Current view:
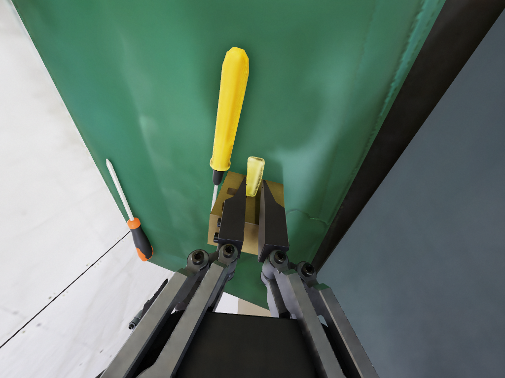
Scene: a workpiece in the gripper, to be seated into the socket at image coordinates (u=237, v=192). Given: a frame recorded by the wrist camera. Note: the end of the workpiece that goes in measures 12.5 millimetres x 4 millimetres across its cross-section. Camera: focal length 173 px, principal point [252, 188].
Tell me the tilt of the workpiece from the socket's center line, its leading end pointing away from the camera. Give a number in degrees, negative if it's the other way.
0

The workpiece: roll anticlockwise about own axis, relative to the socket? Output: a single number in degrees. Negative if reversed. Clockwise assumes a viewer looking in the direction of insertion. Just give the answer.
8

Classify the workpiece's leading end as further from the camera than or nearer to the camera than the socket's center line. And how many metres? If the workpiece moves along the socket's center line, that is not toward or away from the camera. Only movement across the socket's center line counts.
0.0004 m nearer

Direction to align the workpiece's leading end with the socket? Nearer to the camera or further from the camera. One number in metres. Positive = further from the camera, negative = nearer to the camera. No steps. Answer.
0.0004

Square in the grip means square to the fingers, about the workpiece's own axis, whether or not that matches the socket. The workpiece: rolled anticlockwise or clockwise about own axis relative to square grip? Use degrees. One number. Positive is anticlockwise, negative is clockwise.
3

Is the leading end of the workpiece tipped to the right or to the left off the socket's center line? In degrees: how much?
0°
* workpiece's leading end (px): [248, 194]
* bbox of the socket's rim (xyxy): [226, 187, 248, 198]
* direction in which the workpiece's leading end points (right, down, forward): [-0.21, 0.76, 0.61]
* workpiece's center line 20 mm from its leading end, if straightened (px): [253, 175]
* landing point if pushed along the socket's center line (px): [248, 195]
